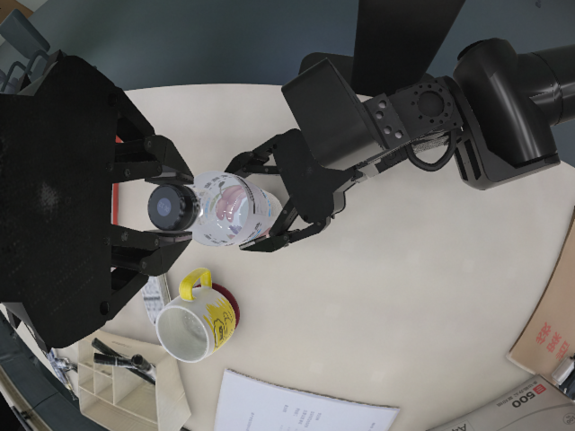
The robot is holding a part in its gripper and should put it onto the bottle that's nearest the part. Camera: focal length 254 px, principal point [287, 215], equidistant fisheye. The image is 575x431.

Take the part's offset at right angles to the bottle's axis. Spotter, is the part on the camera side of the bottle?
No
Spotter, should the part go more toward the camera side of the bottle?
Yes
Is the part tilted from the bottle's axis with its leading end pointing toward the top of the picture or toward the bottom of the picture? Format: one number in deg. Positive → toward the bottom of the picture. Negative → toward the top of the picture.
-1
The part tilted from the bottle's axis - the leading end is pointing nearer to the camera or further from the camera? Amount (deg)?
0 deg
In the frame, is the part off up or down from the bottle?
down
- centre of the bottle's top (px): [188, 204]
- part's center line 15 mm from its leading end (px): [168, 207]
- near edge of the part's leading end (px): [200, 210]
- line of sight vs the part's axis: 33 deg
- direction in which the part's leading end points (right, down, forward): [0.16, 0.01, 0.99]
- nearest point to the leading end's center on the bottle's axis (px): [186, 204]
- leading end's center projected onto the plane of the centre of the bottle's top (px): [182, 208]
